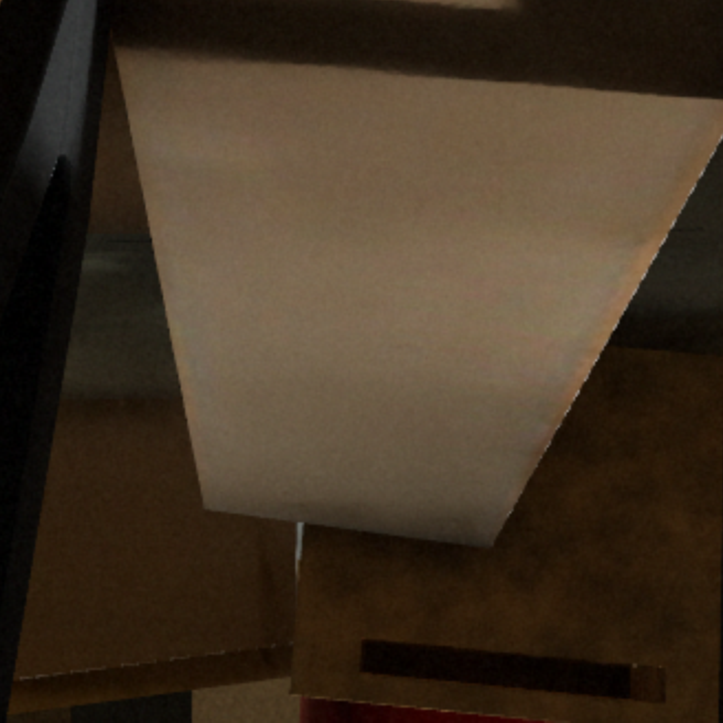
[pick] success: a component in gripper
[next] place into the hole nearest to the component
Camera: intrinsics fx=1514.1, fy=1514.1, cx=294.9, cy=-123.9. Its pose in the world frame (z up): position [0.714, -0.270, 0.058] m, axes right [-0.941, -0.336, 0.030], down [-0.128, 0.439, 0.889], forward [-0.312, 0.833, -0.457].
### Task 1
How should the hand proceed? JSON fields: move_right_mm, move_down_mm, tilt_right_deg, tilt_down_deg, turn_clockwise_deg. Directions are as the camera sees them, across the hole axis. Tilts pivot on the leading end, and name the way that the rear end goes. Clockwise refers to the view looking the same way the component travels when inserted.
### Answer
{"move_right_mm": 28.7, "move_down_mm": 25.4, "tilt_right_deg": -1, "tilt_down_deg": 6, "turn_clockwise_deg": -2}
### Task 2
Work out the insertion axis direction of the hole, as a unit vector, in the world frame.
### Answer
[-0.35, 0.94, 0.00]
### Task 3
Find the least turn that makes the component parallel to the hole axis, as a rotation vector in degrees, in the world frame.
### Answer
[-6, -2, 1]
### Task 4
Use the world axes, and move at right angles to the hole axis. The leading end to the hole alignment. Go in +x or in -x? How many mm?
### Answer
-x, 26.2 mm
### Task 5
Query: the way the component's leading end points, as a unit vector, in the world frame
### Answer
[-0.33, 0.94, 0.10]
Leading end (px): (347, 515)
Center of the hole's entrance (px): (512, 670)
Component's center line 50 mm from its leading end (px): (356, 453)
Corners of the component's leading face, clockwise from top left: (207, 482), (492, 520), (490, 548), (203, 510)
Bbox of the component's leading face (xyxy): [203, 482, 492, 548]
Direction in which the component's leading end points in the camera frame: [0.00, 0.55, 0.84]
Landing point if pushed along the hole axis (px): (347, 515)
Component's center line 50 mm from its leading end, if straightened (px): (353, 489)
